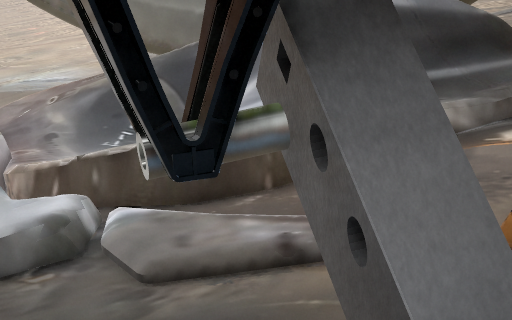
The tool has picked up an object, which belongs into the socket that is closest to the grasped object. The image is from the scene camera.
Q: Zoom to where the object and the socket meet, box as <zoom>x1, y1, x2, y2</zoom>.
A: <zoom>120, 0, 390, 270</zoom>
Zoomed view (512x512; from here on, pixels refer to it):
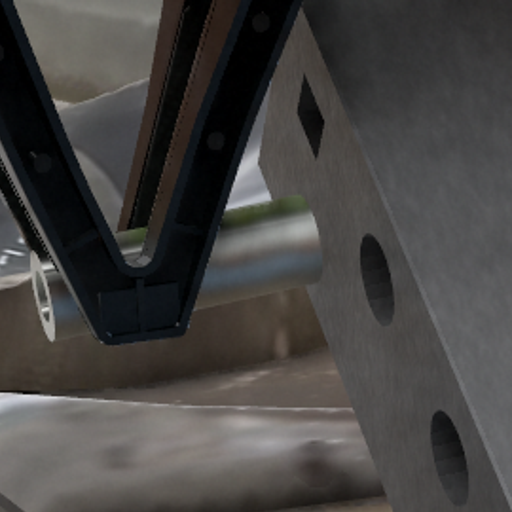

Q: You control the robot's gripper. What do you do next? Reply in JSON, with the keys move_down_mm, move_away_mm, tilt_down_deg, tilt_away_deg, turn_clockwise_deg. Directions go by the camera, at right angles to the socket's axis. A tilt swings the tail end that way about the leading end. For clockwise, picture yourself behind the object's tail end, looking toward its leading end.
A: {"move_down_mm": 8.4, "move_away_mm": -4.9, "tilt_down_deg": -1, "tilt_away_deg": 0, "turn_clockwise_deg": 0}
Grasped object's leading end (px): (307, 238)
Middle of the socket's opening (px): (376, 280)
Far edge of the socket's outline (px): (362, 282)
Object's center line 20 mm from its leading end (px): (182, 265)
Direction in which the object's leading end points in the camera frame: [0.95, -0.21, 0.24]
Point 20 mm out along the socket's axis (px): (252, 306)
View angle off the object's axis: 74 degrees
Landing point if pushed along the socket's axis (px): (356, 228)
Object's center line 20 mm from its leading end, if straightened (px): (182, 264)
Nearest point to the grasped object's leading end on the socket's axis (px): (326, 290)
